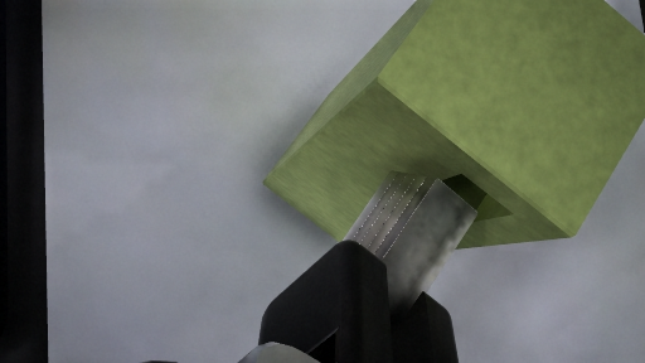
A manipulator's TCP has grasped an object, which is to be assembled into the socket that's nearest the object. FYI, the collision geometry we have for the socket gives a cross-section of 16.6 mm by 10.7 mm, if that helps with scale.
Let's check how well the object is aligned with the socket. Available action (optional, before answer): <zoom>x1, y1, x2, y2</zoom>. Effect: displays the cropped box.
<zoom>340, 90, 610, 360</zoom>
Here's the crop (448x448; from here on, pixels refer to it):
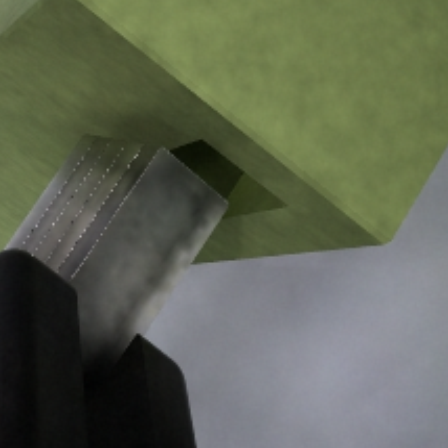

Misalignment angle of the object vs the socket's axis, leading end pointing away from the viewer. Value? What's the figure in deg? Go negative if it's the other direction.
-5

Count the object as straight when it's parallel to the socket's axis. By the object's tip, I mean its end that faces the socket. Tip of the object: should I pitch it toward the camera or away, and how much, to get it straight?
Away, 5°

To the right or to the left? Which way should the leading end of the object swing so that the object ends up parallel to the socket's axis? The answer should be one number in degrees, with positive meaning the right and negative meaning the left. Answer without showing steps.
0

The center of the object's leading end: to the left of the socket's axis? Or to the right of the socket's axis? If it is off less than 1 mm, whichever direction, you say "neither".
left

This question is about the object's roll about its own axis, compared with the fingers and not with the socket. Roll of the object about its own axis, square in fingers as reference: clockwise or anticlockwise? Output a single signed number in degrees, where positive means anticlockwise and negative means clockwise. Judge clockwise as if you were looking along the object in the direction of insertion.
-3

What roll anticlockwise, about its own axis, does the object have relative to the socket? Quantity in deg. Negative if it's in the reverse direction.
-15

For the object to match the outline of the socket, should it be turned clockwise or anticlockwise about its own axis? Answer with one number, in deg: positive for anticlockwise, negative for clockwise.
15

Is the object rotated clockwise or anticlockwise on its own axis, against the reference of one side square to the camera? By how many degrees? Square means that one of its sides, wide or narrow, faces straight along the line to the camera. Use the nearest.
clockwise, 30°
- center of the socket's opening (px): (208, 182)
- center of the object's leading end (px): (155, 164)
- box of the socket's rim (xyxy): [136, 138, 289, 220]
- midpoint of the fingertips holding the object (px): (31, 361)
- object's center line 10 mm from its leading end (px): (101, 244)
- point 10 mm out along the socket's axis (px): (156, 261)
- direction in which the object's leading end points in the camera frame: [0.57, -0.80, 0.17]
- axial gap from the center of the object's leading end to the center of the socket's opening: 1.6 mm
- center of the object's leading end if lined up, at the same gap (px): (200, 194)
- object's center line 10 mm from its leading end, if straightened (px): (102, 243)
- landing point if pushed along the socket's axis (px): (163, 152)
